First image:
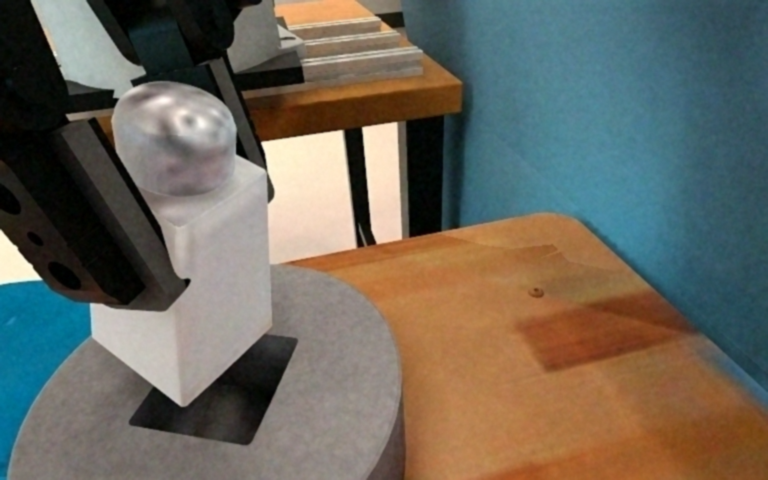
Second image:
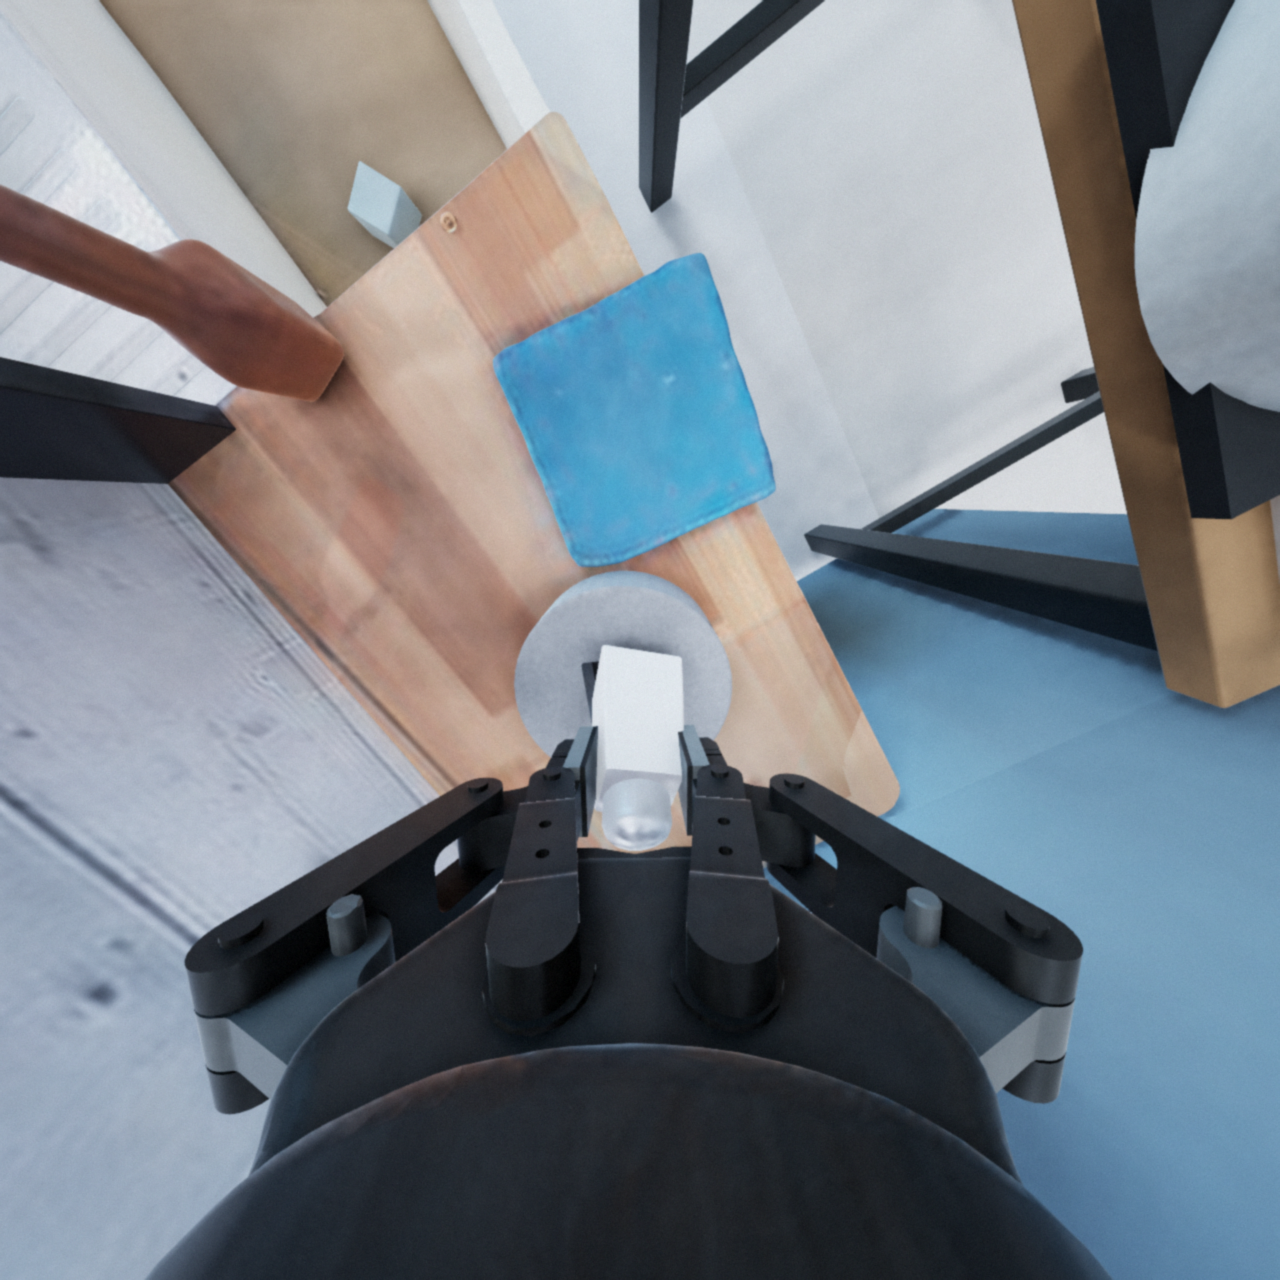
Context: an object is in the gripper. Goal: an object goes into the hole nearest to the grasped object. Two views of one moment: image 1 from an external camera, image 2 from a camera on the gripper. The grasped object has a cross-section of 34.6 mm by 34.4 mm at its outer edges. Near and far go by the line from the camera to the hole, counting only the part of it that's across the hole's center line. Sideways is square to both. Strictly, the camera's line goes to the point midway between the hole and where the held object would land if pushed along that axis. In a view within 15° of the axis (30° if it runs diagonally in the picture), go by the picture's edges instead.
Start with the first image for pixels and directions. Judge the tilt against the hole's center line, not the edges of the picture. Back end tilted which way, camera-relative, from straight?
Toward the camera.
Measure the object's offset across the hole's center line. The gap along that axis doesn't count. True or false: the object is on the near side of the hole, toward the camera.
False
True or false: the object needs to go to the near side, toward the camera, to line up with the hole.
True
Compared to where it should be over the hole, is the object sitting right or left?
left
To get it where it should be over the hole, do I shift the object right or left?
right
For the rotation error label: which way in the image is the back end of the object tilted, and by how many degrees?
Right, 11.3°
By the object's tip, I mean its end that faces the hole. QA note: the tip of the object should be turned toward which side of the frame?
Right
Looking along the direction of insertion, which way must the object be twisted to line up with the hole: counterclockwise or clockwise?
counterclockwise
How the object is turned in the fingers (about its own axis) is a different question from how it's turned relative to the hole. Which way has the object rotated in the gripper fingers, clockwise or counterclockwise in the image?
Clockwise
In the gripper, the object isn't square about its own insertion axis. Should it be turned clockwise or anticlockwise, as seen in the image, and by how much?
anticlockwise, 12.0°
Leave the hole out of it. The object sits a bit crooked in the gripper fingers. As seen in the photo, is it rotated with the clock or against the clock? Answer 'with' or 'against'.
with
